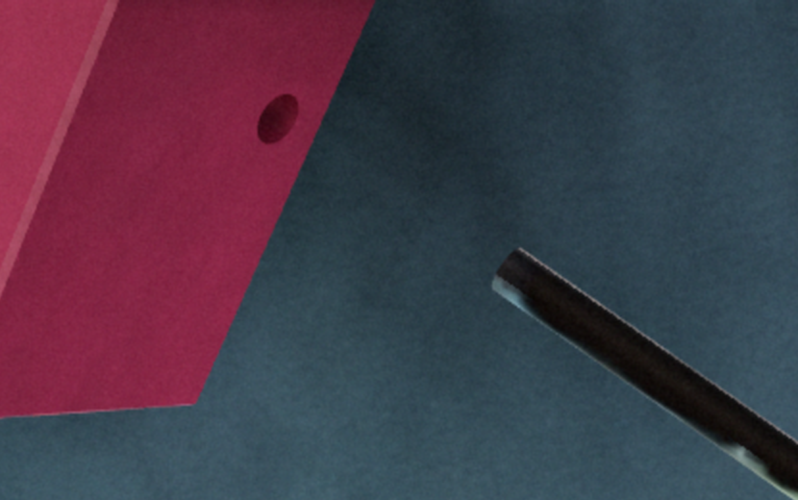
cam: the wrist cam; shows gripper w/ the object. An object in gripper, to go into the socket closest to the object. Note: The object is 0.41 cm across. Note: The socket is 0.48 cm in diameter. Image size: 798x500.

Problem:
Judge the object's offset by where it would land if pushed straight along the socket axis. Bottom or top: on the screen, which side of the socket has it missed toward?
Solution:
top
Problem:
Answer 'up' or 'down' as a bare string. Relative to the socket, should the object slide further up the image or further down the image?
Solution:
down
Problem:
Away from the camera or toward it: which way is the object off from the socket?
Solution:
toward
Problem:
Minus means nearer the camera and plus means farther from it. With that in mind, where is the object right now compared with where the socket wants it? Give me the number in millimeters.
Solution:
-3.3 mm
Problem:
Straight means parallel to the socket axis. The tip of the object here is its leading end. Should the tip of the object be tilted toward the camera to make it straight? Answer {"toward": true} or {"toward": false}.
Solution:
{"toward": false}
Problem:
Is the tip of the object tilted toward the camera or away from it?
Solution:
toward
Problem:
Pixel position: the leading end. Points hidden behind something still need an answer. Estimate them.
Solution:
(507, 268)
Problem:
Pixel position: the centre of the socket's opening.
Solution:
(278, 119)
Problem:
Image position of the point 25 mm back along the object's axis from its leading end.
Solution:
(757, 443)
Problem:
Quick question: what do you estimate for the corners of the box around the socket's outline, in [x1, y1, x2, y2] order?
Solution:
[257, 93, 298, 144]
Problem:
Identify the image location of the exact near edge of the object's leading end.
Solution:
(501, 264)
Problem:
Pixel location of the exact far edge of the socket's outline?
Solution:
(291, 128)
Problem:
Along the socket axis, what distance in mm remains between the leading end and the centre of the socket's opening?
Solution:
27.6 mm
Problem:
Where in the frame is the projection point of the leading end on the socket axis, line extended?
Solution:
(517, 287)
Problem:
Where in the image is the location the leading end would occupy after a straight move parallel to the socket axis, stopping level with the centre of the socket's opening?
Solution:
(263, 98)
